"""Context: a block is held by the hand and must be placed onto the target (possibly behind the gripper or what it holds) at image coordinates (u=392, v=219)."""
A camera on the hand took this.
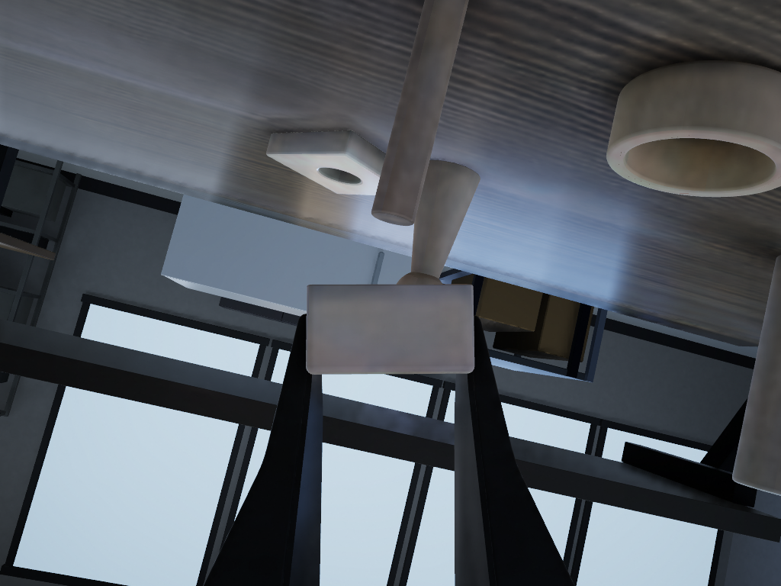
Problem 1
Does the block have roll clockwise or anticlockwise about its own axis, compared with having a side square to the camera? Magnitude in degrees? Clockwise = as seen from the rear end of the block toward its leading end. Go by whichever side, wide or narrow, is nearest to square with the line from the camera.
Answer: 1° clockwise

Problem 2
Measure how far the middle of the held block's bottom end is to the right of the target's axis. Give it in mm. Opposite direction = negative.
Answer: 2.9

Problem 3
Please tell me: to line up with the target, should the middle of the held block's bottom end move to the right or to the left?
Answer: Left

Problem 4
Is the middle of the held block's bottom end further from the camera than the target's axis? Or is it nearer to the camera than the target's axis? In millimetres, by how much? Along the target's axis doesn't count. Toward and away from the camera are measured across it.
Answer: 4.3 mm further

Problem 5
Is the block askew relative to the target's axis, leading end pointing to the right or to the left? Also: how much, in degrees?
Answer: 14° left

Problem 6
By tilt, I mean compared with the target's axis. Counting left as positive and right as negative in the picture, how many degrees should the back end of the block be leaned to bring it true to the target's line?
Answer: 14°
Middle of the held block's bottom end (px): [389, 292]
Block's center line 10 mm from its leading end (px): [389, 342]
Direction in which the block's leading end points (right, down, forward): [-0.01, -1.00, 0.10]
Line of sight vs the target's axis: 77°
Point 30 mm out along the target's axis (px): [354, 370]
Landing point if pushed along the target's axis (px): [405, 227]
